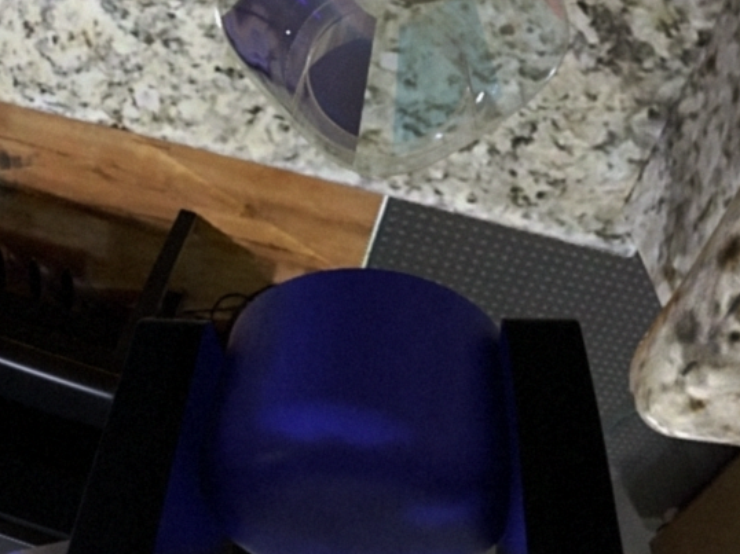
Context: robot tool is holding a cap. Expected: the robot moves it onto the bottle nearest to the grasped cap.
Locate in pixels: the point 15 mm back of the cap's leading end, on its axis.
(356, 489)

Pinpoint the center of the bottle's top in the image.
(383, 124)

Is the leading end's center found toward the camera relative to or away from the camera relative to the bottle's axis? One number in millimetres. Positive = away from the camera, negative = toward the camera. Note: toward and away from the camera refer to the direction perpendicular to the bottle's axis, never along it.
14

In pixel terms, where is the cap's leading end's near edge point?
(375, 265)

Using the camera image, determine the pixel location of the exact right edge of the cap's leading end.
(508, 383)

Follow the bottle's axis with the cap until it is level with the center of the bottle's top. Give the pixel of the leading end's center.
(379, 212)

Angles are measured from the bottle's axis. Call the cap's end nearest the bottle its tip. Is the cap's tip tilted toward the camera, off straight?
Yes.

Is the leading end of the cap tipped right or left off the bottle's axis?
right

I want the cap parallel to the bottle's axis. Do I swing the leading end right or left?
left

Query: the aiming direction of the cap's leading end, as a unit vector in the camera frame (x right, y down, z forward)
[0.06, -0.60, 0.80]

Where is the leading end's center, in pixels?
(368, 373)
